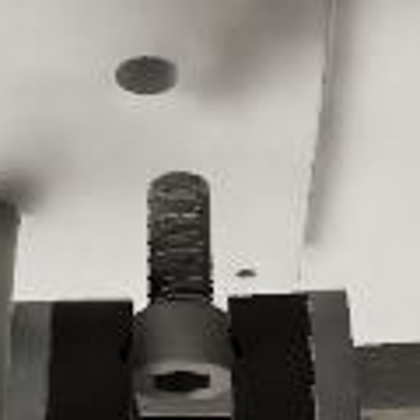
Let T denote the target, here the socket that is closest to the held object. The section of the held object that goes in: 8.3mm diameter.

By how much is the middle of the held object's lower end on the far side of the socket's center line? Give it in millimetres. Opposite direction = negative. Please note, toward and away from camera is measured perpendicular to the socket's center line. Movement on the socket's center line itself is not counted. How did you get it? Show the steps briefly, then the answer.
Leading end at (178, 186), socket at (147, 76)
Gap along the axis ≈ 10.2 mm
Pushed straight in, it lands at (178, 122)
Its miss has a component of 45.8 px away from the camera
Scale that way ≈ 4.22 px/mm
Offset = 45.8 / 4.22 = 10.9 mm
So: 10.9
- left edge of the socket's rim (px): (115, 76)
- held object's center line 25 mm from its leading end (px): (181, 358)
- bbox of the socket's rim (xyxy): [115, 57, 179, 95]
